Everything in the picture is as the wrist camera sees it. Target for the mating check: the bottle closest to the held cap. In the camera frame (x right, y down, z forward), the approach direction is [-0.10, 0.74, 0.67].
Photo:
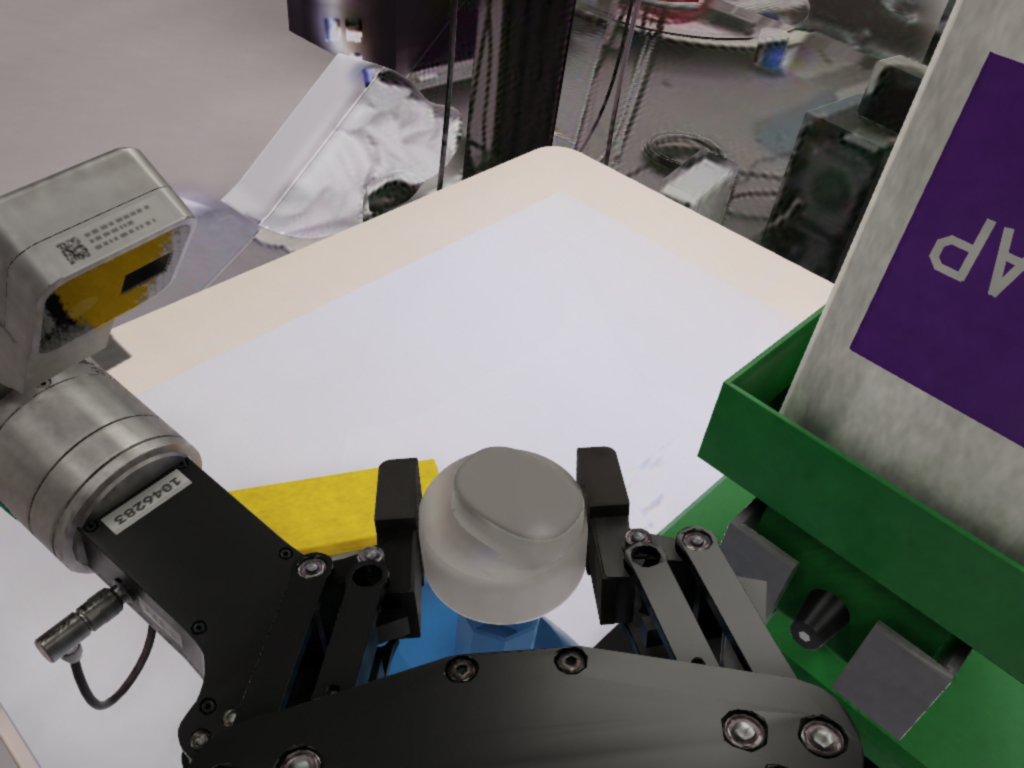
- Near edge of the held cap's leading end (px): (493, 625)

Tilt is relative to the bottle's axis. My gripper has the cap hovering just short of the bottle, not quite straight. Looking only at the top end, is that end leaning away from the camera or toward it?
Toward the camera.

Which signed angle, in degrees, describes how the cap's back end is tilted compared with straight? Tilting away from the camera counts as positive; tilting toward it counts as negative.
-2°
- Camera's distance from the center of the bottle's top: 19.0 cm

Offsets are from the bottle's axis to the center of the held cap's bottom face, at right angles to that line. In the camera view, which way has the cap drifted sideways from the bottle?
To the left
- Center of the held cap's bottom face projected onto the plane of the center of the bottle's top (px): (497, 597)
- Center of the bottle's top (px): (501, 603)
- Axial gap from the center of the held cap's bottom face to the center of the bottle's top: 16.1 mm
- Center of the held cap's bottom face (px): (504, 552)

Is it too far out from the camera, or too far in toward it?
Too far out from the camera, 1.5 mm.
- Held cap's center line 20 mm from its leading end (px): (502, 490)
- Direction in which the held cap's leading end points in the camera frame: [0.02, 0.72, 0.69]
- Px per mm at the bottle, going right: 4.6
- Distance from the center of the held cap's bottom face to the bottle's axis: 1.8 mm
